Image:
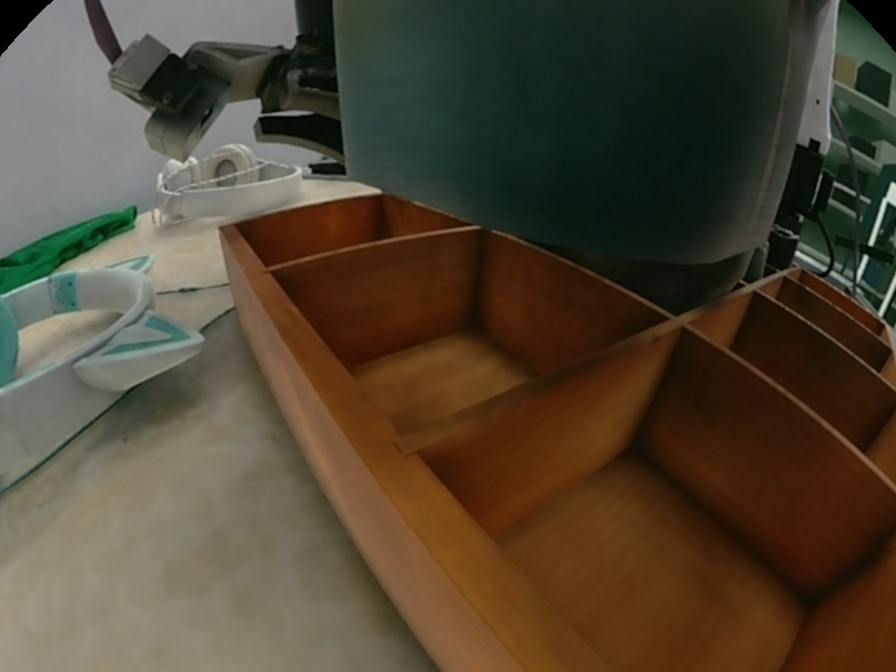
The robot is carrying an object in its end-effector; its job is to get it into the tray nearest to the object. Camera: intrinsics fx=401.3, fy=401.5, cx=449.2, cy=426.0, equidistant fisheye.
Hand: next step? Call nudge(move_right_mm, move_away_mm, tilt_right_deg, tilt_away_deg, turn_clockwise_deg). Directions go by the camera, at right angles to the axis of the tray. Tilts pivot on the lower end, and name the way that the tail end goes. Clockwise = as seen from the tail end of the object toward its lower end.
nudge(-21.3, 9.3, 1, 4, 0)
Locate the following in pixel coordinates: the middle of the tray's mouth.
(462, 283)
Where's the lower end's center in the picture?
(568, 178)
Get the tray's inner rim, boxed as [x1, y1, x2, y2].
[267, 228, 673, 439]
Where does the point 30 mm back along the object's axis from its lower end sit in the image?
(583, 41)
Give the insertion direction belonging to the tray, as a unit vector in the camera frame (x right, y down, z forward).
[-0.05, 0.72, 0.69]
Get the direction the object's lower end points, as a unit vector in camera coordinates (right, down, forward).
[-0.01, 0.68, 0.74]
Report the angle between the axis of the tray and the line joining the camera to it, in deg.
67°
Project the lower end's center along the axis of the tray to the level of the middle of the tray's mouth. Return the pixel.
(546, 310)
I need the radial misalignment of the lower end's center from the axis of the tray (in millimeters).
23.2 mm
